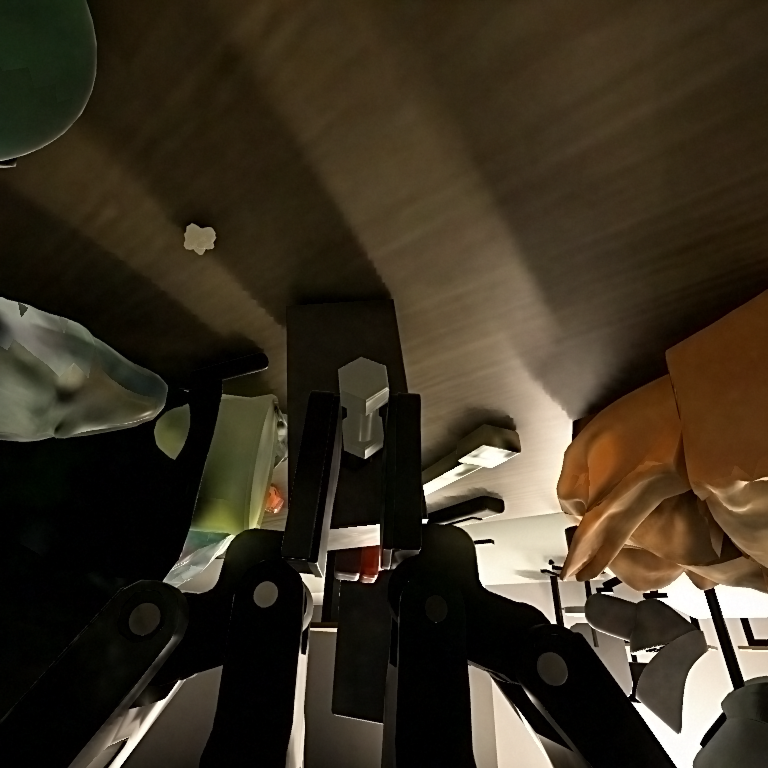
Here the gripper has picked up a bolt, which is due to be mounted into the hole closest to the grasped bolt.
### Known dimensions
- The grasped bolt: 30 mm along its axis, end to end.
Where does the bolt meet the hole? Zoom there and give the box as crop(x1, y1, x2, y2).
crop(260, 330, 460, 530)
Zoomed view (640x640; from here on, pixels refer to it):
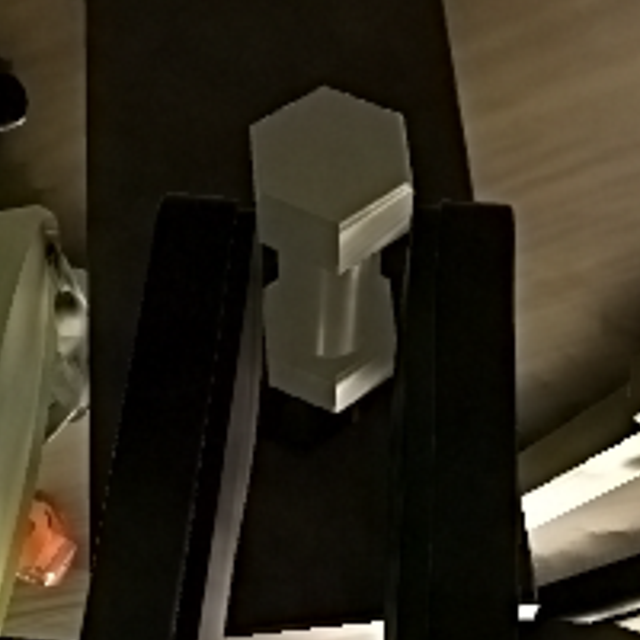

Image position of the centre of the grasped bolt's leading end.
(328, 349)

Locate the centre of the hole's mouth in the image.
(298, 391)

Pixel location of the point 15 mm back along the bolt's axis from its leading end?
(329, 262)

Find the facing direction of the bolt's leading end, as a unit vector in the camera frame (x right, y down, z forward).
[-0.04, 0.54, 0.84]

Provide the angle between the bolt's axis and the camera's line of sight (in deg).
25 degrees

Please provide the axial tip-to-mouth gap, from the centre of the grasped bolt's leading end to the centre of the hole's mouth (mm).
18 mm

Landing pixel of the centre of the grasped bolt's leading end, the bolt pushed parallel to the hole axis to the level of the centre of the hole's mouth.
(329, 423)

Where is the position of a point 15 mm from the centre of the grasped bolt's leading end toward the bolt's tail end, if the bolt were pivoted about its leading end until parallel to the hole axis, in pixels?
(327, 269)

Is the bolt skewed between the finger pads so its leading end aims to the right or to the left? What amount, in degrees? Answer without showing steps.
0 degrees

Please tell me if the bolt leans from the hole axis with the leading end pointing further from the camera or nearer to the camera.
Nearer

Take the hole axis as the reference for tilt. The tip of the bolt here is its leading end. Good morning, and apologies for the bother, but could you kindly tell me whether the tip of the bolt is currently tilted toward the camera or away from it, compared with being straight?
Toward

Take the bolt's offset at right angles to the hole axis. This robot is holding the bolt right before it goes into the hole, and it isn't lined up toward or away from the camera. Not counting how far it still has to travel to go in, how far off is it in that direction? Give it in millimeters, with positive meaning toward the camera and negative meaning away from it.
+3 mm

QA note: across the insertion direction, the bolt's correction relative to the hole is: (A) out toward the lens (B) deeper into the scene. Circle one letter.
B

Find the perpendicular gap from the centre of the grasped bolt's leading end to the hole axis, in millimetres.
4 mm
